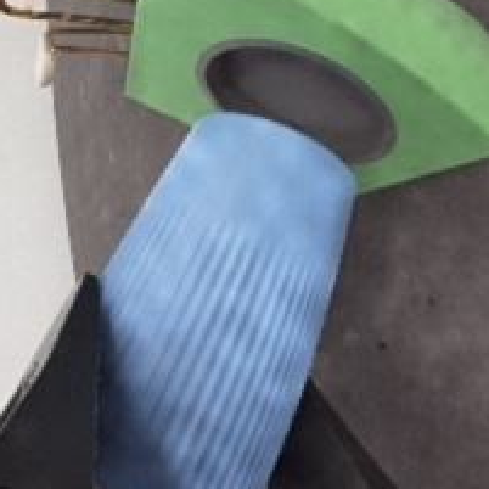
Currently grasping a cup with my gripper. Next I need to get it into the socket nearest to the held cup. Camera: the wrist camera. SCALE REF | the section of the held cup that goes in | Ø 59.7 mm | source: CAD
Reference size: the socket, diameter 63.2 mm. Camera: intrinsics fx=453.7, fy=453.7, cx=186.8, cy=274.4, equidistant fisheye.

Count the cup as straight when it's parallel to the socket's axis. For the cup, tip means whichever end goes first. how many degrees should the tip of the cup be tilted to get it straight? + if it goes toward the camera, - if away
-3°

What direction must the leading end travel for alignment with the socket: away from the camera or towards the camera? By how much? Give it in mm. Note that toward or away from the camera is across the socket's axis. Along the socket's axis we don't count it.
7 mm towards

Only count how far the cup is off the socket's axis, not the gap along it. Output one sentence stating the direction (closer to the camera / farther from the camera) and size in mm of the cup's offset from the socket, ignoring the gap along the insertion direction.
The cup is 7 mm farther from the camera.

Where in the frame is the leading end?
(276, 156)

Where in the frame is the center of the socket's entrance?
(293, 109)

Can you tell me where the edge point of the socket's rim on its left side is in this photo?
(205, 74)

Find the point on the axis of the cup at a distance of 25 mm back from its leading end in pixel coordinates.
(247, 223)

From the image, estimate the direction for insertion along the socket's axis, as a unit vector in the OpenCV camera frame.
[0.41, -0.91, 0.06]

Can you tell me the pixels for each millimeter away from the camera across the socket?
1.4

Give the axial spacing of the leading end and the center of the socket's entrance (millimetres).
15

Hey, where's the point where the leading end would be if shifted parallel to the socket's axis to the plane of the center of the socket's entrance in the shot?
(291, 118)
